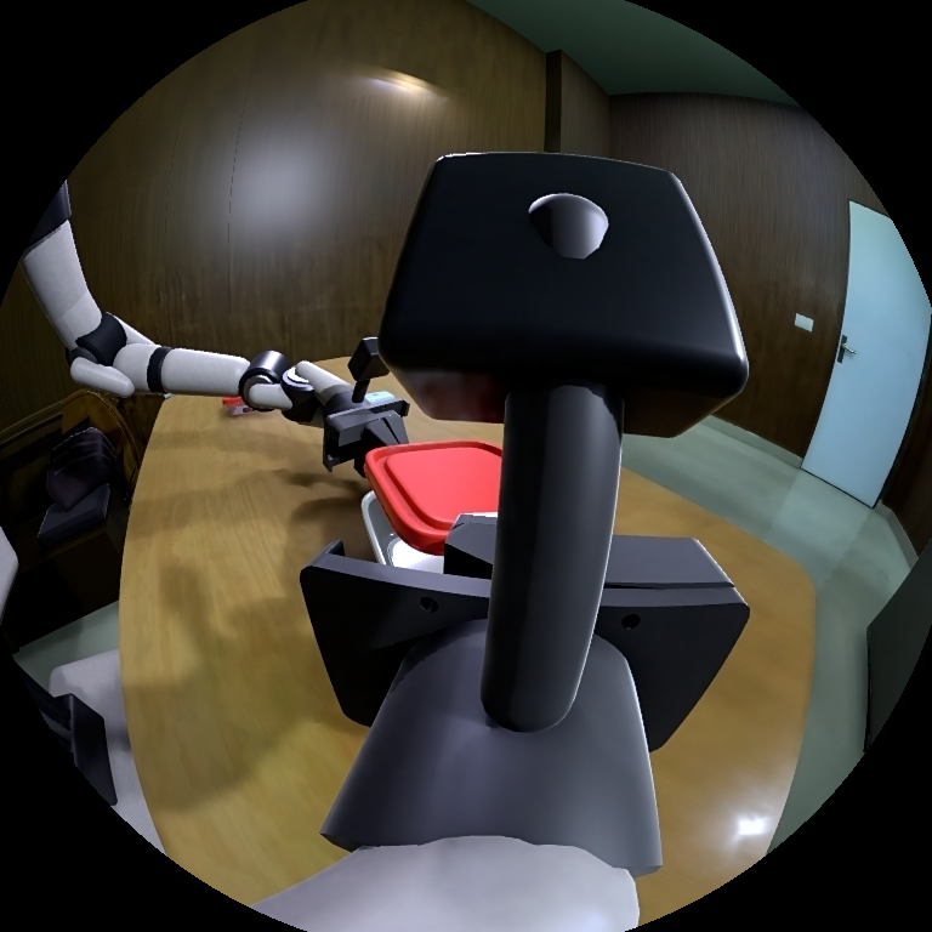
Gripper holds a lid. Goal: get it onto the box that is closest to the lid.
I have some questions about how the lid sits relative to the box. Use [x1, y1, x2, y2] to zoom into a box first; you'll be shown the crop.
[240, 300, 670, 730]
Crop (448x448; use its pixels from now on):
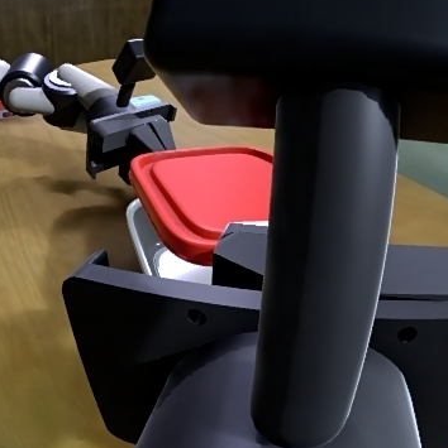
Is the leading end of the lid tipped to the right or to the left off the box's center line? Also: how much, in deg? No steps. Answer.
1 degree right
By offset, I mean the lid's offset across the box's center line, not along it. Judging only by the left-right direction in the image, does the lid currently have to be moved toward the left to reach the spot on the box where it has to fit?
Yes
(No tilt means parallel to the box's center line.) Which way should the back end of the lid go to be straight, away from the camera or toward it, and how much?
Toward the camera, 10 degrees.
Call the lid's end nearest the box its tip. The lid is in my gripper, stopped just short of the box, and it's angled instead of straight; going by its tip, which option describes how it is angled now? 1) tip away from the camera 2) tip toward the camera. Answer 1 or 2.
2
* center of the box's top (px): x=219, y=238
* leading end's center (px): x=232, y=191
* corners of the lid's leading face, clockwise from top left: x=121, y=164, x=255, y=152, x=383, y=226, x=181, y=278
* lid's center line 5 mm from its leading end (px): x=232, y=184
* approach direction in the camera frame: [-0.06, 0.87, 0.49]
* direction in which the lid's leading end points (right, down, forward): [-0.05, 0.94, 0.33]
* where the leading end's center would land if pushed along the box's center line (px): x=229, y=238
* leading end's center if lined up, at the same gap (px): x=221, y=191
